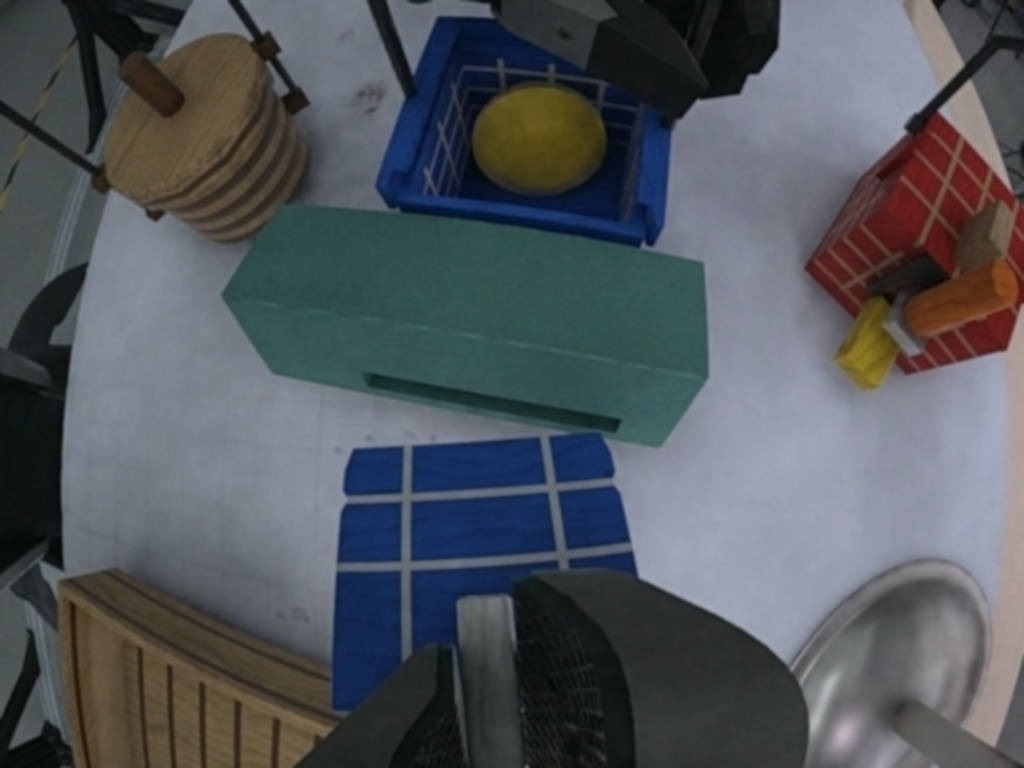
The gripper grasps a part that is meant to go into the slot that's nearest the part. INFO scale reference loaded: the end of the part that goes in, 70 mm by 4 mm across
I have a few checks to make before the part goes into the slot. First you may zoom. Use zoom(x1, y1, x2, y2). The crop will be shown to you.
zoom(140, 218, 690, 768)
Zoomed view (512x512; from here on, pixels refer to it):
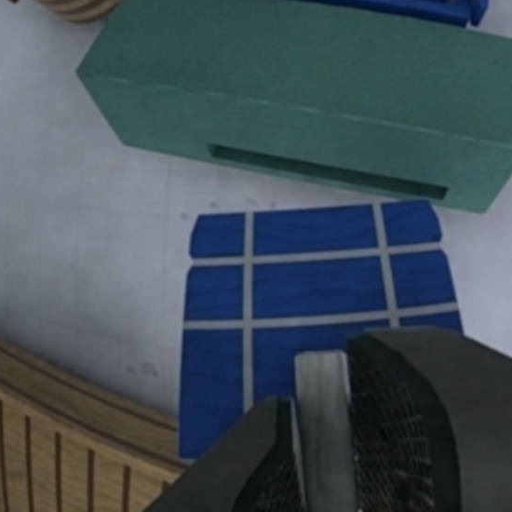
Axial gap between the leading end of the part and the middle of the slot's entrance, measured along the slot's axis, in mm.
13.9 mm
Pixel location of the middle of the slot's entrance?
(323, 171)
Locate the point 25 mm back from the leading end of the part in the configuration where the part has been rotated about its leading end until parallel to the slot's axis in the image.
(292, 294)
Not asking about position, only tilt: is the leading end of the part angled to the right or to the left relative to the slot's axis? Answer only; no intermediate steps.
left
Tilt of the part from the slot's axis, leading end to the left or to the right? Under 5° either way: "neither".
left
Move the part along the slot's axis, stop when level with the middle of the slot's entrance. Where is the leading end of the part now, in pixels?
(323, 168)
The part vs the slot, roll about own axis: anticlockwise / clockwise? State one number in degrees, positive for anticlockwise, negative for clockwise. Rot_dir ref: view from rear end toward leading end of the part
1.4
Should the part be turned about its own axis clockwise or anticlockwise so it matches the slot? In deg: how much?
1.4° clockwise
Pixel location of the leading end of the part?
(313, 210)
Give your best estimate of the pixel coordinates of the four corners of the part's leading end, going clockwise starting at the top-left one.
(196, 213), (429, 197), (427, 205), (200, 220)
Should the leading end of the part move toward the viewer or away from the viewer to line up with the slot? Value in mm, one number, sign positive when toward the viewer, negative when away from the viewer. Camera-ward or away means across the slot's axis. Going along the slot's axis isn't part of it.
-1.9
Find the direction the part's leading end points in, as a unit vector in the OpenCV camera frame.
[-0.09, -0.76, 0.64]
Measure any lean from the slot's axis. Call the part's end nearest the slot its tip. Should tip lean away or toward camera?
toward
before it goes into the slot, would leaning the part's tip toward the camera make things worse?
no
